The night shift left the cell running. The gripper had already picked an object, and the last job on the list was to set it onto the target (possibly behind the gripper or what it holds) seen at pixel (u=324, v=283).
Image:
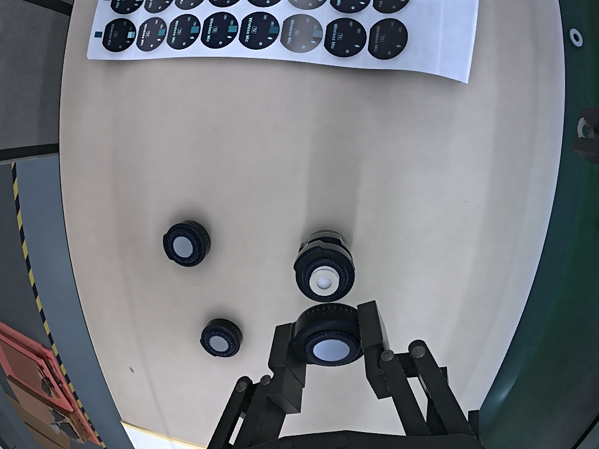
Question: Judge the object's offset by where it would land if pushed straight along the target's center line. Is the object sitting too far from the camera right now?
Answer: Yes

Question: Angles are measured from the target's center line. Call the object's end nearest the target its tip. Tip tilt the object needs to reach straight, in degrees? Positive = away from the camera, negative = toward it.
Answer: +14.2°

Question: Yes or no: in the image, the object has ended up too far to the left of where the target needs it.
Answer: No
